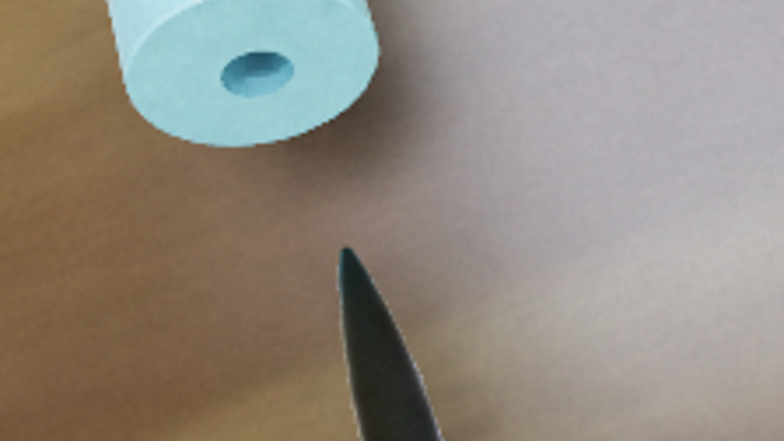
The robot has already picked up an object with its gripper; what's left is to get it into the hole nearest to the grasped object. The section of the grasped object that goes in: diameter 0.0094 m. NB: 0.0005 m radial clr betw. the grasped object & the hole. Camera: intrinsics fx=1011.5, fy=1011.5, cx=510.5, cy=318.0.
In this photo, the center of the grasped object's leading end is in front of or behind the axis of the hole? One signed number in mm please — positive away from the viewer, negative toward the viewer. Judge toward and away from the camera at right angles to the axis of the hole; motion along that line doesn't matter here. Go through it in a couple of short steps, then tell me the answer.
Leading end at [345, 248], hole at [257, 74]
Gap along the axis ≈ 25.8 mm
Pushed straight in, it lands at [304, 102]
Its miss has a component of 37.3 px away from the viewer
Scale that way ≈ 4.08 px/mm
Offset = 37.3 / 4.08 = 9.1 mm
Final answer: 9.1
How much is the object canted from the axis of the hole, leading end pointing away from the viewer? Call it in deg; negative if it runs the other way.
13
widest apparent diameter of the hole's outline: 74 px
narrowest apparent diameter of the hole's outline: 45 px
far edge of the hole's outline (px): [264, 95]
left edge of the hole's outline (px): [221, 82]
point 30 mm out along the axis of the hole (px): [306, 256]
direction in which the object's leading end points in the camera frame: [-0.31, -0.78, 0.54]
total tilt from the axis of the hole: 13°
